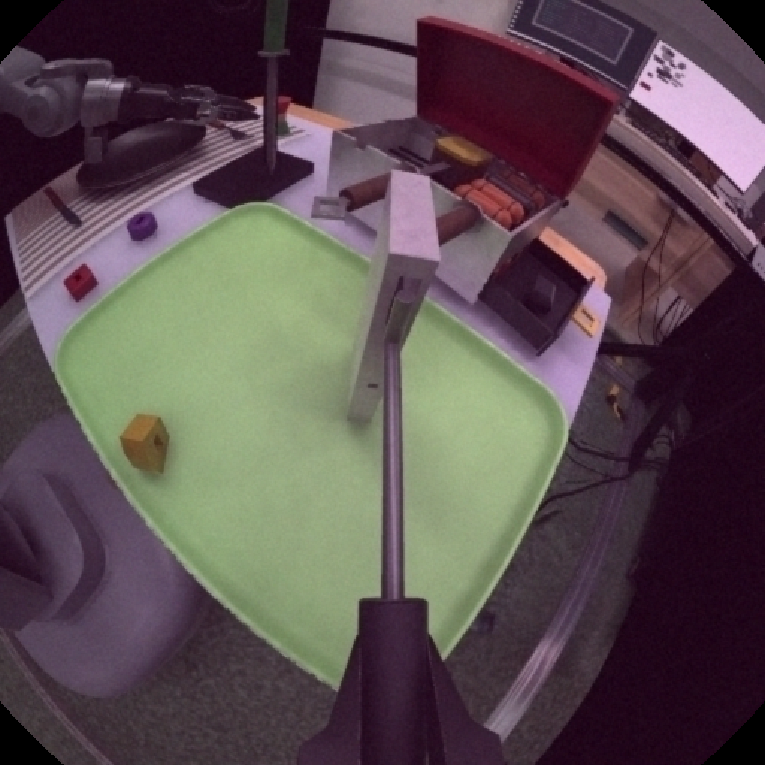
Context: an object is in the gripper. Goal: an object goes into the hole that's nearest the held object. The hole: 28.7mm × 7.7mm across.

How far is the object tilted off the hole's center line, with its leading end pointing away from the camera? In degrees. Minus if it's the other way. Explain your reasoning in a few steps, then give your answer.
Leading end at (397, 317)
50 mm back along its center line: (400, 453)
If it were straight, that would be at (395, 457)
The difference has a component of 3.7 px toward the camera
At about 0.94 px/mm, that's 3.7 / 0.94 = 3.9 mm
Its back end leans asin(3.9 / 50) = 4° that way, so its leading end points away from the camera
So: 4
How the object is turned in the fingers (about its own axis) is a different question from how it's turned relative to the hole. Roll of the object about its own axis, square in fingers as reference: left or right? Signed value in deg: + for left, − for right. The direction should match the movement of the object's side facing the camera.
-6
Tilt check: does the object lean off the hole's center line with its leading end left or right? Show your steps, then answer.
Leading end at (397, 317)
50 mm back along its center line: (400, 453)
If it were straight, that would be at (395, 457)
The difference has a component of 4.8 px right
At about 3.57 px/mm, that's 4.8 / 3.57 = 1.3 mm
Its back end leans asin(1.3 / 50) = 1° that way, so its leading end points left
So: left
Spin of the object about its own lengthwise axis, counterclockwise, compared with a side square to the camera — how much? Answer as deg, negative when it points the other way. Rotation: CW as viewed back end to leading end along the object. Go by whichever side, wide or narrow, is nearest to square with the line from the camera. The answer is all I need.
-12
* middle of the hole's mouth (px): (401, 304)
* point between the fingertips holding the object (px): (391, 633)
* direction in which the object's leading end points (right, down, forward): [0.01, -0.85, 0.53]
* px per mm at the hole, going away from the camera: 1.8
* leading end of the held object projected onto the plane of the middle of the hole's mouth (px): (397, 304)
